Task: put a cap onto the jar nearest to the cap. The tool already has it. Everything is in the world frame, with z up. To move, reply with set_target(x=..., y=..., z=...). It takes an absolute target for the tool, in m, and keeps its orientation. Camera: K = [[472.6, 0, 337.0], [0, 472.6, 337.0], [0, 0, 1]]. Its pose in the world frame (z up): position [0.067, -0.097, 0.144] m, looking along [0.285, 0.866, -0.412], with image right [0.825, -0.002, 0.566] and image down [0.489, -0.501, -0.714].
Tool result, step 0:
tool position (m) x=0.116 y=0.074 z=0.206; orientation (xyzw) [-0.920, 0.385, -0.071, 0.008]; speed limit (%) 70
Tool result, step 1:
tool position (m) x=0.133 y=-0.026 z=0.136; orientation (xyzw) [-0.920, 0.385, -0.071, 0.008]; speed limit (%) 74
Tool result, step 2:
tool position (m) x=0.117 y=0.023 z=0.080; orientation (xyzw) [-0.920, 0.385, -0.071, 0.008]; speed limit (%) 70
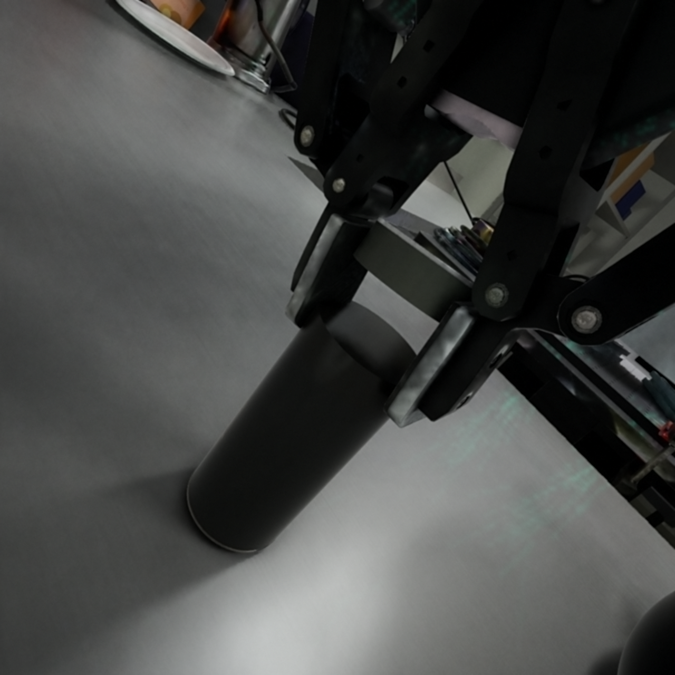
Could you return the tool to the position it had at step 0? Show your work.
Now at x=0.117 y=0.023 z=0.080
Move by x=-0.001 y=0.051 z=0.126
x: 0.117 - 0.001 = 0.116
y: 0.023 + 0.051 = 0.074
z: 0.080 + 0.126 = 0.206
Final answer: set_target(x=0.116, y=0.074, z=0.206)
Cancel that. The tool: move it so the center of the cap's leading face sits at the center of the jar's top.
set_target(x=0.117, y=0.022, z=0.062)
